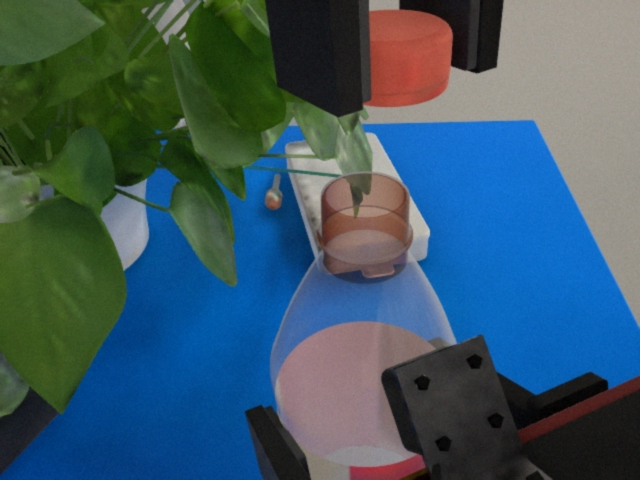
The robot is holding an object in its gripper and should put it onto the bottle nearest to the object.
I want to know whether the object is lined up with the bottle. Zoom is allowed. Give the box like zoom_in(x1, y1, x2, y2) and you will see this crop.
zoom_in(200, 0, 510, 310)
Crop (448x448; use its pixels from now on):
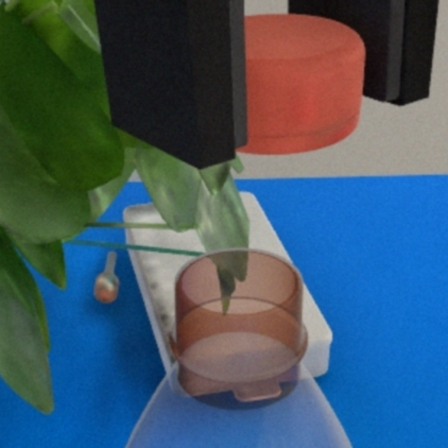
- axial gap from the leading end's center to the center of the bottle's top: 33.1 mm
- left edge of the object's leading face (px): [189, 122]
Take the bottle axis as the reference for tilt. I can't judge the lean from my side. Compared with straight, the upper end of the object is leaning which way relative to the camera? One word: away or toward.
away
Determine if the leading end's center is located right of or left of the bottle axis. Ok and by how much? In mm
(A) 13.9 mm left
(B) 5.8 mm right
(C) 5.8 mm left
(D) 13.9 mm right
B
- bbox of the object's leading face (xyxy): [189, 91, 359, 156]
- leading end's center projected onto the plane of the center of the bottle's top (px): [268, 279]
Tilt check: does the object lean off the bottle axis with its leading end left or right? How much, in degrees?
1° right
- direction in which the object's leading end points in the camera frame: [0.05, 0.82, 0.57]
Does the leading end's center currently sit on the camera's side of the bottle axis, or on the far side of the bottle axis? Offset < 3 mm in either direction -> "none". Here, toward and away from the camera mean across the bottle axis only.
none
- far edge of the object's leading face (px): [272, 91]
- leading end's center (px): [273, 121]
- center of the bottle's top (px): [238, 281]
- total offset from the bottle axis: 5.8 mm
